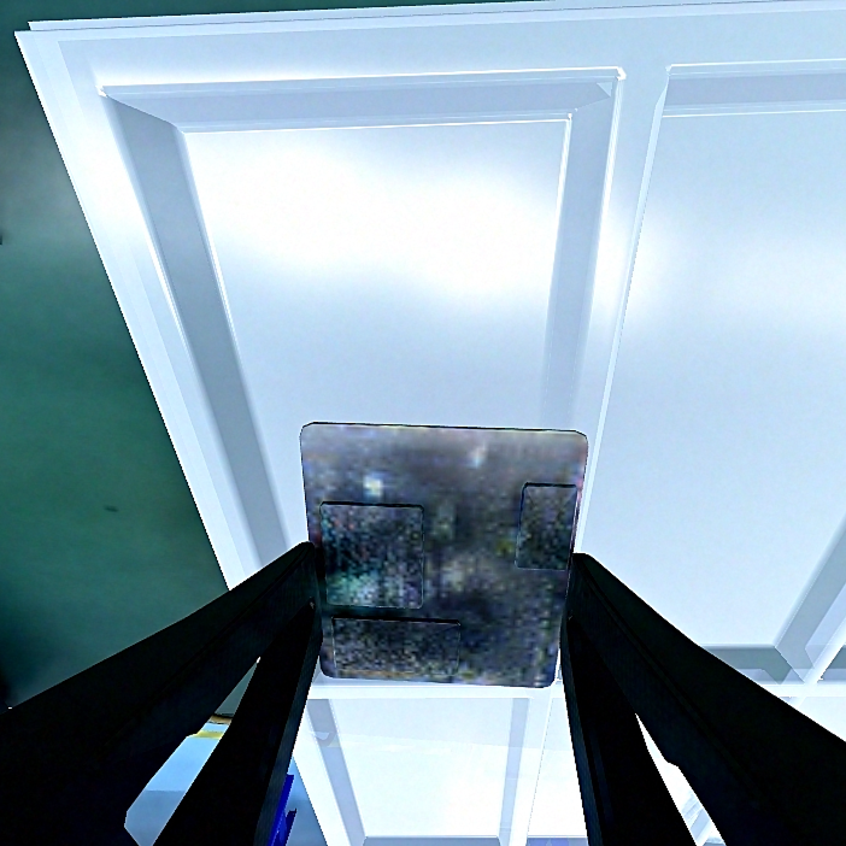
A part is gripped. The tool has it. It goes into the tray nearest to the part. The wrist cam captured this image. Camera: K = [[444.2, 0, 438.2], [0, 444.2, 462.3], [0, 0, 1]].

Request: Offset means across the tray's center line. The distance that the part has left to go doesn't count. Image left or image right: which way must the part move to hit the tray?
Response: Image left
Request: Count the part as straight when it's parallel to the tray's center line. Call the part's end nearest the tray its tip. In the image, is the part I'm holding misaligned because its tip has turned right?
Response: Yes
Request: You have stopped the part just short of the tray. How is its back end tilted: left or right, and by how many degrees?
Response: Left, 2.6°
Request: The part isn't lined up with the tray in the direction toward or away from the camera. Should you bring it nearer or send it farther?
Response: Nearer
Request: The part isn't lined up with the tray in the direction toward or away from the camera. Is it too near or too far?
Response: Too far
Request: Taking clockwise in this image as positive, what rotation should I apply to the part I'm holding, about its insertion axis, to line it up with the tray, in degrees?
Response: -2.5°
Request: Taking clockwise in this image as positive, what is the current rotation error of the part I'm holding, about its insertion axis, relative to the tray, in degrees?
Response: +2.5°
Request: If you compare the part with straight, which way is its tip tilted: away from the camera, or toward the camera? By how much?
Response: Away from the camera, 11.0 degrees
